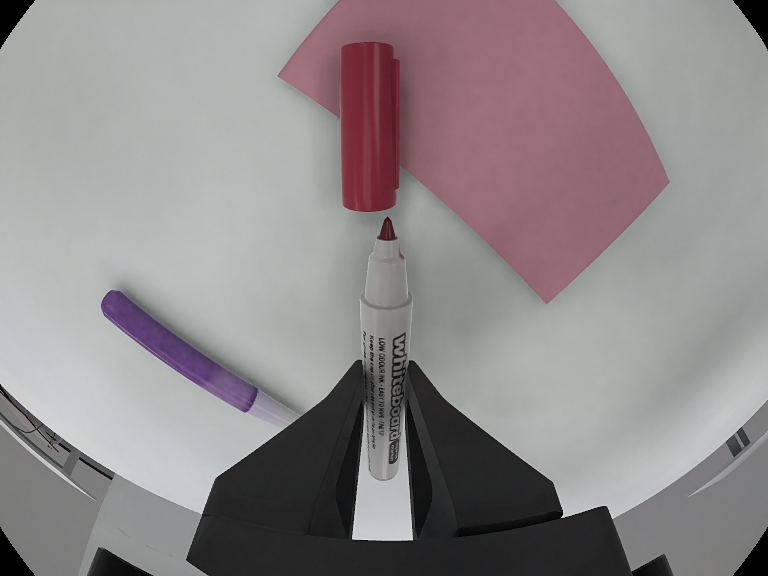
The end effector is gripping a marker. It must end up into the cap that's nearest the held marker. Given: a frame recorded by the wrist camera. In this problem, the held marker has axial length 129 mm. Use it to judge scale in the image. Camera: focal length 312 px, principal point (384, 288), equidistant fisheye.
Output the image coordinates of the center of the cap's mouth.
(369, 203)
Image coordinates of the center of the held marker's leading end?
(387, 216)
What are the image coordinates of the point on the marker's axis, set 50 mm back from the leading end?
(385, 358)
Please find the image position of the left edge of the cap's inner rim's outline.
(345, 203)
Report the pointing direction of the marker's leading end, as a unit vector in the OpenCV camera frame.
[0.01, -0.89, -0.46]
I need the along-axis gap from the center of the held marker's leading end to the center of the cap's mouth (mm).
2.5 mm
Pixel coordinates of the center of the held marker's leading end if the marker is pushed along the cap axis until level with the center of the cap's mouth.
(387, 207)
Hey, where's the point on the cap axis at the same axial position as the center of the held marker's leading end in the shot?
(369, 211)
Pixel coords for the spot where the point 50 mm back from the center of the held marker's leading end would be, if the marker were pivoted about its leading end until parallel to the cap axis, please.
(387, 348)
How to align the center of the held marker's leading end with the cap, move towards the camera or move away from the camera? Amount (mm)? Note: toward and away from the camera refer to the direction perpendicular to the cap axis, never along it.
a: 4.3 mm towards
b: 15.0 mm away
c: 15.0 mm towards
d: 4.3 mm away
d
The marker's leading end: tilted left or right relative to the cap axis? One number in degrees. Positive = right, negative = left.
+1
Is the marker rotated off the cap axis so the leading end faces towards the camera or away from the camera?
Away
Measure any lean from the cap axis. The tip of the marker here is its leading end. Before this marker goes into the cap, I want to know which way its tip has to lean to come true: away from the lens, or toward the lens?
Toward the lens
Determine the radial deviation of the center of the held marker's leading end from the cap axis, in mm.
6.6 mm
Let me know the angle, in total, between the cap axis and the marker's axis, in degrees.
7°
